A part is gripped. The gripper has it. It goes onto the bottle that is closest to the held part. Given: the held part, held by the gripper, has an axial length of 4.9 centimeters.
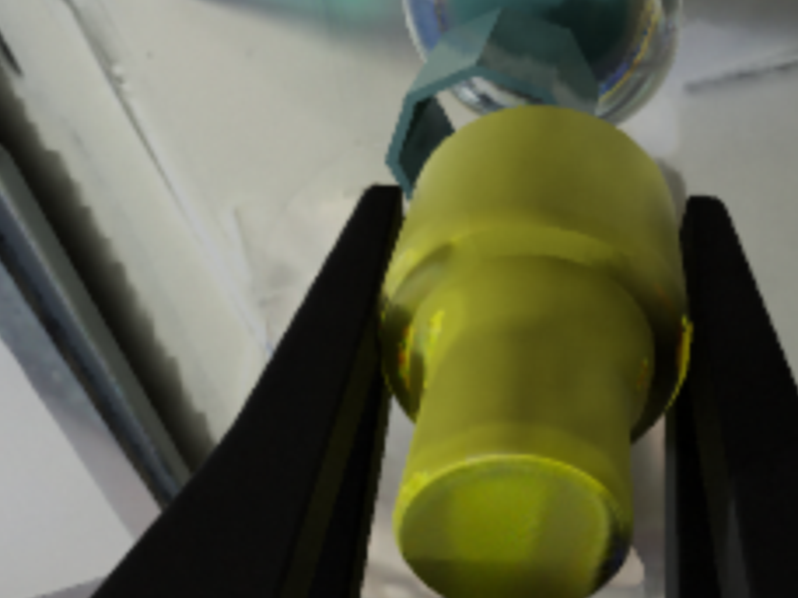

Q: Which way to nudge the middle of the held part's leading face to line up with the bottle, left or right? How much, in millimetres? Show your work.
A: Leading end at (542, 227), bottle at (484, 159)
Gap along the axis ≈ 13.9 mm
Pushed straight on, it lands at (556, 172)
Its miss has a component of 72.7 px right
Scale that way ≈ 8.58 px/mm
Offset = 72.7 / 8.58 = 8.5 mm
=> Left, 8.5 mm

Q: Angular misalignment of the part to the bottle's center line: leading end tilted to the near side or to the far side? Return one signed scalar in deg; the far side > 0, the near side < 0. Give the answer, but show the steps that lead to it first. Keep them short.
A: Leading end at (542, 227)
30 mm back along its center line: (526, 390)
If it were straight, that would be at (500, 392)
The difference has a component of 9.5 px to the near side
At about 9.98 px/mm, that's 9.5 / 9.98 = 1.0 mm
Its back end leans asin(1.0 / 30) = 2° that way, so its leading end points to the far side
=> +2
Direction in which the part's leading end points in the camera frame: [0.04, -0.34, 0.94]
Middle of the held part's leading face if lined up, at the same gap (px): (463, 213)
